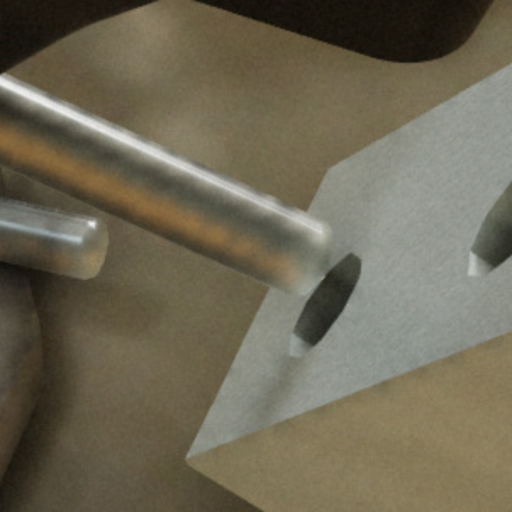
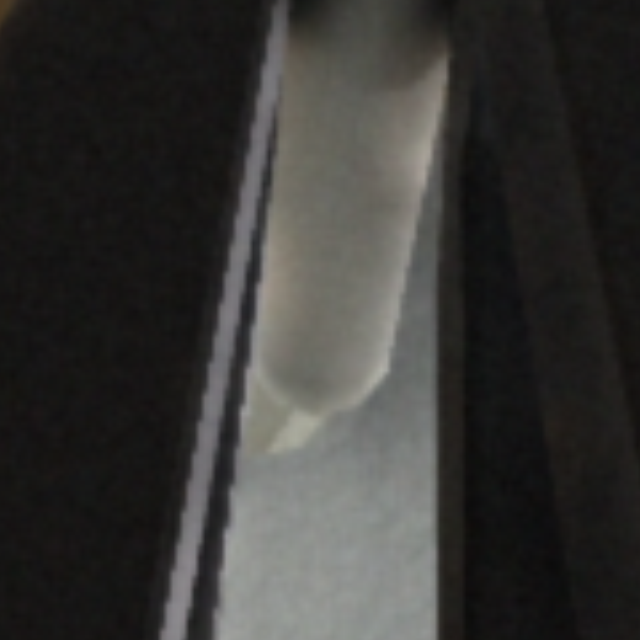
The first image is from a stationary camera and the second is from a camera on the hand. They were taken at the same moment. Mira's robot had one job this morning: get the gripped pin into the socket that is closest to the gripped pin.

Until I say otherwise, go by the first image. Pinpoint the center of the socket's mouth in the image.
(325, 304)
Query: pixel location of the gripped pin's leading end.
(318, 263)
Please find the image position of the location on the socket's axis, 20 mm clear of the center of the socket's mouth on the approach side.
(134, 182)
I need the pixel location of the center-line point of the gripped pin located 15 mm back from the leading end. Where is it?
(169, 195)
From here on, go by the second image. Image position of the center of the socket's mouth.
(244, 354)
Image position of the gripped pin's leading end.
(316, 355)
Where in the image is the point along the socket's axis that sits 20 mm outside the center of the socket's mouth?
(330, 211)
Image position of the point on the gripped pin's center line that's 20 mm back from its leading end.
(339, 198)
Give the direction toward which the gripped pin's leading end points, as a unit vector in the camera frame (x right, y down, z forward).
[-0.07, 0.50, 0.86]
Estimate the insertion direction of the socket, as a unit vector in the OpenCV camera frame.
[-0.23, 0.47, 0.85]
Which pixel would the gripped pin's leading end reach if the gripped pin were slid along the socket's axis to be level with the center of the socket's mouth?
(308, 367)
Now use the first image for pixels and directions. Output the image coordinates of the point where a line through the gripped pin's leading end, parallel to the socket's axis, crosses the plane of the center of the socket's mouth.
(336, 275)
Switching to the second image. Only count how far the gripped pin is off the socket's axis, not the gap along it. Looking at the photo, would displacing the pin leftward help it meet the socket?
Yes
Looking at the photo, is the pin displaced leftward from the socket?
No
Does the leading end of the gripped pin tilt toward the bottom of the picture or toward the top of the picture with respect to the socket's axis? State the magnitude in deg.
down, 1°
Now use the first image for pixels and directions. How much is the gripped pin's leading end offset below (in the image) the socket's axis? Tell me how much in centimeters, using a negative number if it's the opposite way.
-0.3
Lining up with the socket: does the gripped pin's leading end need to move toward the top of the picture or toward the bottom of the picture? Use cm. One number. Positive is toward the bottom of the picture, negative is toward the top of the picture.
0.3
